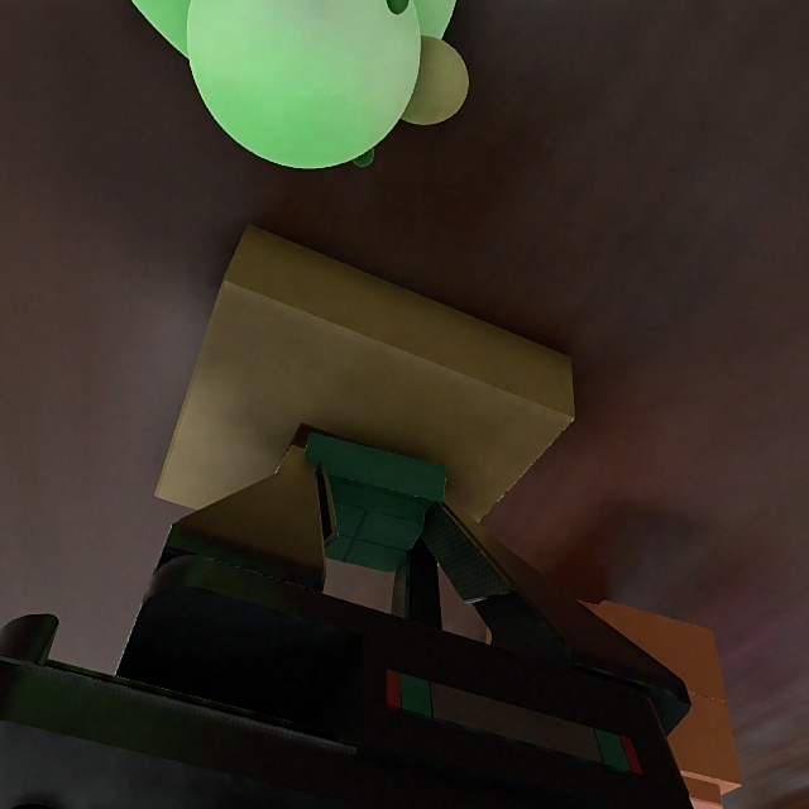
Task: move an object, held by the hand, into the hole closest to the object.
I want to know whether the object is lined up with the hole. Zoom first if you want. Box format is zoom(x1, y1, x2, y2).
zoom(140, 220, 590, 670)
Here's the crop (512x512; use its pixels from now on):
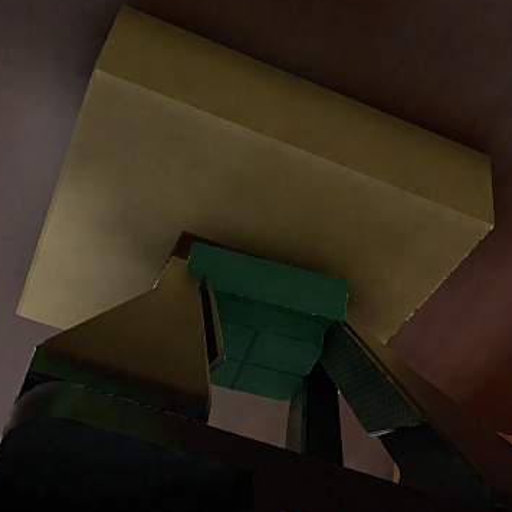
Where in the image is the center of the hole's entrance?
(237,309)
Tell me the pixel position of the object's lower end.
(254,302)
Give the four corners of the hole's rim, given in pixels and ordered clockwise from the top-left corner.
(182,230), (352,291), (283,376), (133,326)
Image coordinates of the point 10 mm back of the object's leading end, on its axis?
(246,344)
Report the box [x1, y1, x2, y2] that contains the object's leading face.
[170, 240, 349, 354]
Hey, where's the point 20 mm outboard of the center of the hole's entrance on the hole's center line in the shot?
(221,390)
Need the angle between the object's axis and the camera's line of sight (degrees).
58 degrees
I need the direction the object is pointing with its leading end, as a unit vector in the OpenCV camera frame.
[0.13, -0.77, 0.63]
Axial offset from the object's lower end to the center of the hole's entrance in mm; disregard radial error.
2.0 mm
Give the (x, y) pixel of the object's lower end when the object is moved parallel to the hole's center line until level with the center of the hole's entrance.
(256,294)
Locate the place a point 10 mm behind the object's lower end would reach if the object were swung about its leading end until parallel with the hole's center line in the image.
(247,342)
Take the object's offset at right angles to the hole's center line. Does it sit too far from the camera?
No.
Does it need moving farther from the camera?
Yes.
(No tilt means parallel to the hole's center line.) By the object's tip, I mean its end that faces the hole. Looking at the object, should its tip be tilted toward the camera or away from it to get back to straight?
away
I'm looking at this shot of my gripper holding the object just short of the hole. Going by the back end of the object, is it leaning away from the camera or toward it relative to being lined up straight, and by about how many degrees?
Away from the camera, 5°
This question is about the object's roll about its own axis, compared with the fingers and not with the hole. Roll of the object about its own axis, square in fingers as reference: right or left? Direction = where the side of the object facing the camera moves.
Left
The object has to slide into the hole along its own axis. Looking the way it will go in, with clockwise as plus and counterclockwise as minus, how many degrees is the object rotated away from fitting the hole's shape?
-8°
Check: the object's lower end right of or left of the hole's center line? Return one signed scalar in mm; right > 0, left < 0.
3.3
